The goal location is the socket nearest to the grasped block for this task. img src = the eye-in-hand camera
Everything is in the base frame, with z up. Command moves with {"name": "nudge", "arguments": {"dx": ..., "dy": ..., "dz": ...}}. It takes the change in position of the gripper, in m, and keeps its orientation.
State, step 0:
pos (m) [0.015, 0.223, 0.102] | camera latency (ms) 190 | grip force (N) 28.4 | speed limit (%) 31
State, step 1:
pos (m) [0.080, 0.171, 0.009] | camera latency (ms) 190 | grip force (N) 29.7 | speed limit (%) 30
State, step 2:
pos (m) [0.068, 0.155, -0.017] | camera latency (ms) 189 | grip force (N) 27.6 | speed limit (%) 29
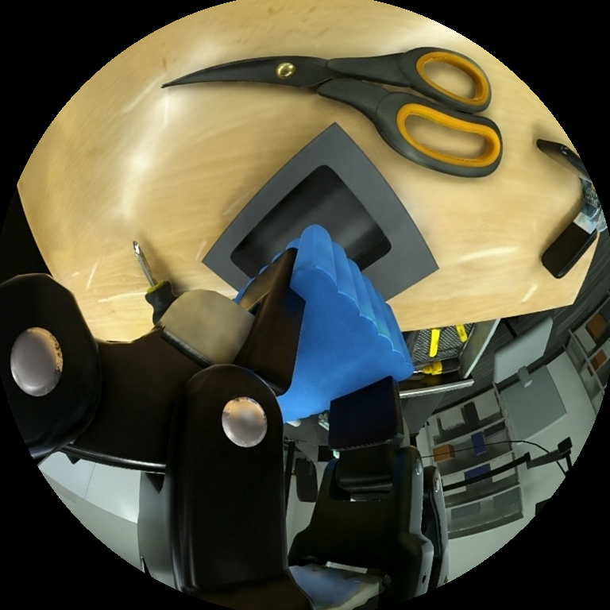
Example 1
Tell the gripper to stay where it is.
{"name": "nudge", "arguments": {"dx": 0.000, "dy": 0.000, "dz": 0.000}}
